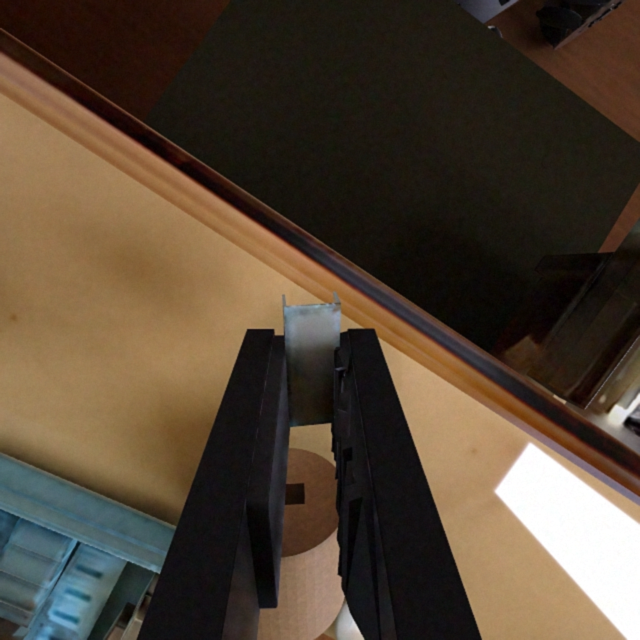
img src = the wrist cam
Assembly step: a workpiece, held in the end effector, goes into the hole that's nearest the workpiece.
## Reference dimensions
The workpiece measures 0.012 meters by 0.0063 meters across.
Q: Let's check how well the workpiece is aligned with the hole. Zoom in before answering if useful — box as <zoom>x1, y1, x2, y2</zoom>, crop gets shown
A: <zoom>130, 260, 440, 570</zoom>
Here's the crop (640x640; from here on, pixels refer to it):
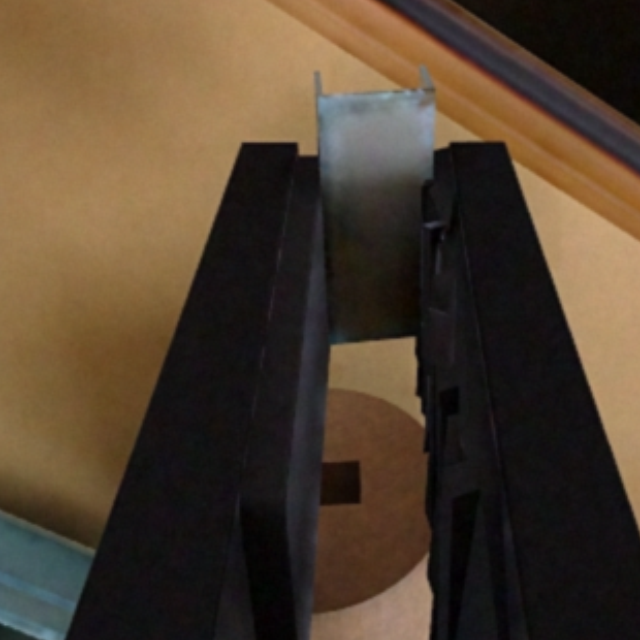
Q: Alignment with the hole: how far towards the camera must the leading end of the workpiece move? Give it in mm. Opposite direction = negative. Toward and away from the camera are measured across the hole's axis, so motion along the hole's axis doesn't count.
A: +1.6
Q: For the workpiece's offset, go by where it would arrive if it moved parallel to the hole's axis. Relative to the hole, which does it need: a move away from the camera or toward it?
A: toward
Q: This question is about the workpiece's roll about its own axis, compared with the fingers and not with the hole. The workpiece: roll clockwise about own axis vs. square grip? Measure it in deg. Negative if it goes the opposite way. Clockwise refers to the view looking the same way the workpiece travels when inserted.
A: -7
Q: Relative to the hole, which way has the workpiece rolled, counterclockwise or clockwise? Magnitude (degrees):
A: Counterclockwise, 4 degrees
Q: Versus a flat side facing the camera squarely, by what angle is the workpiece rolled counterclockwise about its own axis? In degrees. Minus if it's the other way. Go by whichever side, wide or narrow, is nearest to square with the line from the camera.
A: +7
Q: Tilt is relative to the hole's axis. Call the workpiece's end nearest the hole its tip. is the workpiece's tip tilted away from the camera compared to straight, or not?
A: yes
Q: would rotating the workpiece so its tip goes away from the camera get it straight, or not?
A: no
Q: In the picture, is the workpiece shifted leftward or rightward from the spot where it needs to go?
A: It's shifted rightward.
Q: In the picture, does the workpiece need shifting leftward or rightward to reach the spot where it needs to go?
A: It needs shifting leftward.
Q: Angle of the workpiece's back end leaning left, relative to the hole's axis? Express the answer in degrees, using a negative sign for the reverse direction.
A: 0
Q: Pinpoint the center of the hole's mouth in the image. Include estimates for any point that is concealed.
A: (312, 484)
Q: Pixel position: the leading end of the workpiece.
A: (375, 322)
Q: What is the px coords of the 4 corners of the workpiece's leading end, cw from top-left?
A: (325, 309), (419, 301), (427, 335), (328, 345)
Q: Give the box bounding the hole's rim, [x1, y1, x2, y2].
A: [262, 460, 361, 509]
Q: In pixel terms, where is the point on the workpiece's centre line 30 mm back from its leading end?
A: (373, 106)
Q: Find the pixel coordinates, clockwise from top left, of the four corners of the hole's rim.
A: (266, 465), (359, 460), (361, 503), (262, 509)
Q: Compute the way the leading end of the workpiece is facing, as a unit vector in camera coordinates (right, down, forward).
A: [0.00, 0.88, 0.48]
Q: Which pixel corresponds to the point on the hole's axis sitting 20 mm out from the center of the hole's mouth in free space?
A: (305, 365)
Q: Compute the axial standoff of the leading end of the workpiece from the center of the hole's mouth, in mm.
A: 24.6 mm
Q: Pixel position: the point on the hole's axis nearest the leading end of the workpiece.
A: (303, 335)
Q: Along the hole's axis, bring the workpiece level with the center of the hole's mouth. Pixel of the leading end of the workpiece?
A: (378, 469)
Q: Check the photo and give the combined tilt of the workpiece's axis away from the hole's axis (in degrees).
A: 4 degrees
